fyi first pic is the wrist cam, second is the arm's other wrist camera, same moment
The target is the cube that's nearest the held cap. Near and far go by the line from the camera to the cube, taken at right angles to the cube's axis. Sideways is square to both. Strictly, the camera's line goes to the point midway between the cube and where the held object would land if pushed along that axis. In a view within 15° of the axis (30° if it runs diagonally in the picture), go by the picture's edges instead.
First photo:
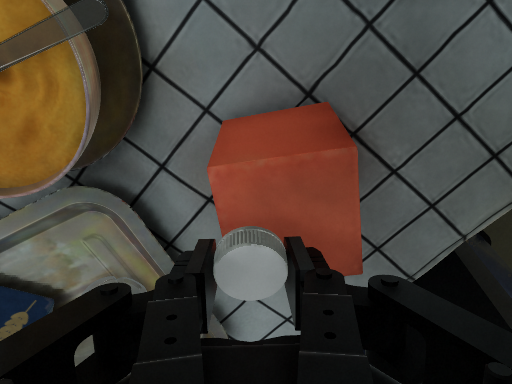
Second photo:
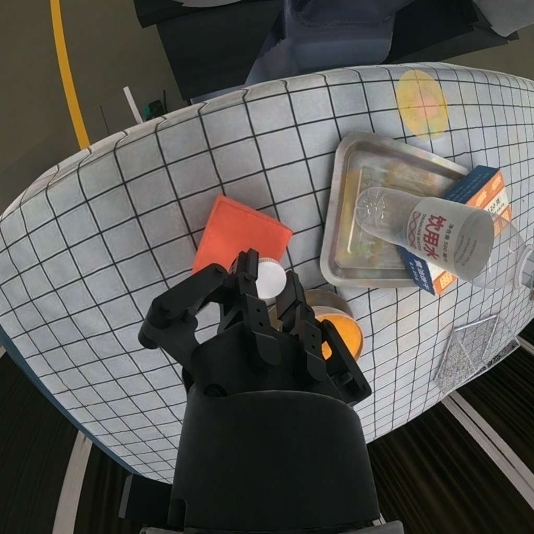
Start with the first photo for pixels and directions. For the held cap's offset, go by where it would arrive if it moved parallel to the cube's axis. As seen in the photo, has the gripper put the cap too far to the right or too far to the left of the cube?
It has put it too far to the left.
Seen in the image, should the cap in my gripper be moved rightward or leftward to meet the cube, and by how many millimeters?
Rightward, 18 mm
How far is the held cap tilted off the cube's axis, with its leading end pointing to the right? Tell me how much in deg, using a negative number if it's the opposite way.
-3
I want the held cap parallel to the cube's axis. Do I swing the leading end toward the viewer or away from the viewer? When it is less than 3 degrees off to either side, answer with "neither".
neither
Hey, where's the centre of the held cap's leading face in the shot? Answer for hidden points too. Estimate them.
[250, 254]
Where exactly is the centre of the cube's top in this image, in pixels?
[290, 224]
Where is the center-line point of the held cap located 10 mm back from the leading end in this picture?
[250, 270]
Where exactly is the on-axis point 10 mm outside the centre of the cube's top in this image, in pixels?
[291, 236]
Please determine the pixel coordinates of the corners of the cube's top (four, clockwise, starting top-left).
[205, 165], [360, 145], [363, 275], [233, 288]
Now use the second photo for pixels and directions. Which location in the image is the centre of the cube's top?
[241, 255]
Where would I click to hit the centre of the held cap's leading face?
[264, 275]
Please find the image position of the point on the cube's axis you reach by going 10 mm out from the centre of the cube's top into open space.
[242, 259]
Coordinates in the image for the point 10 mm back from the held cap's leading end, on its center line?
[266, 280]
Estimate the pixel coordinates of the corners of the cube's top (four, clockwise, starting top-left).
[219, 200], [294, 231], [260, 302], [188, 279]
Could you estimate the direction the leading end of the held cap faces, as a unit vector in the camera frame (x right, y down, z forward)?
[-0.16, -0.32, 0.93]
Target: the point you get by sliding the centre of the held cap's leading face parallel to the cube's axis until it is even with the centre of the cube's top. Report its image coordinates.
[259, 265]
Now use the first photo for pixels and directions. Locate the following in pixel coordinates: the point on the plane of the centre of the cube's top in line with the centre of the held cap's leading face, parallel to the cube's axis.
[252, 224]
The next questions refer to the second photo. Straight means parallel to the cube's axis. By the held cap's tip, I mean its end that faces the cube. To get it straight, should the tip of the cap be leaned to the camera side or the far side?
Lean it 3° to the camera side.
